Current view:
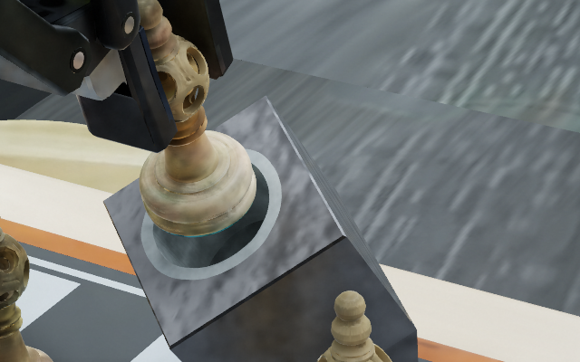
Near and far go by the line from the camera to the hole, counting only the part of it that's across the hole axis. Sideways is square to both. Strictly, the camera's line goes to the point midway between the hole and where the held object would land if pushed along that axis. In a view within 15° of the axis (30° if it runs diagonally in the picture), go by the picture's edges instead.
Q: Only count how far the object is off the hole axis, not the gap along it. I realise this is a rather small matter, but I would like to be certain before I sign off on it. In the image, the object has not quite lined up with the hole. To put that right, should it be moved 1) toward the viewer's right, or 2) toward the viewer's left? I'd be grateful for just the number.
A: 2
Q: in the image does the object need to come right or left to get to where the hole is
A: left
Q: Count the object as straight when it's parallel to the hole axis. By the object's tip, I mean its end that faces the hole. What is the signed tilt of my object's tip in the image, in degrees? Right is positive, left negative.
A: -15°
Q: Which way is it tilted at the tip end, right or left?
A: left
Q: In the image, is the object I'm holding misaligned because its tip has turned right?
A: No
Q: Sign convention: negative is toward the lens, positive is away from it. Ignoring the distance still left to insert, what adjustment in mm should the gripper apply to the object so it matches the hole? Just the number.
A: -1.2
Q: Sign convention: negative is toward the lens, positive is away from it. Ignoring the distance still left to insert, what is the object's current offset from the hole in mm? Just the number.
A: 1.2
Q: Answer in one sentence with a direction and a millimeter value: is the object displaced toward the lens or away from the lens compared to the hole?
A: It is displaced 1.2 mm away from the lens.
